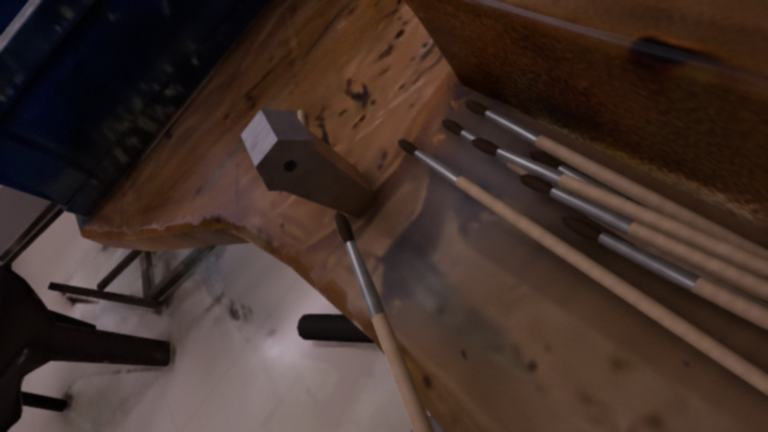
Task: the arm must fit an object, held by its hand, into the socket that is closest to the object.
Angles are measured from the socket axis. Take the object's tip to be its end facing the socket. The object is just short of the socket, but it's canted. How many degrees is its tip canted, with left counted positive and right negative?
-7°
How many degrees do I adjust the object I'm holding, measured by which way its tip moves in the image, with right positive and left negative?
-7°
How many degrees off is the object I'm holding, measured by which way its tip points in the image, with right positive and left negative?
7°
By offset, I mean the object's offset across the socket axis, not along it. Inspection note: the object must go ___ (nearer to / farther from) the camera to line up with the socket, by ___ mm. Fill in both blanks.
Nearer to, 6.5 mm
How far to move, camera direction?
6.5 mm toward the camera.
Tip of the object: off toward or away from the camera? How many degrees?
Toward, 8°
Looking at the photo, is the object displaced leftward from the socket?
No
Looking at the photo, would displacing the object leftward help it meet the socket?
Yes
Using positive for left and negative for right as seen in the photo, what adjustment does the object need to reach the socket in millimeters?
+8.3 mm
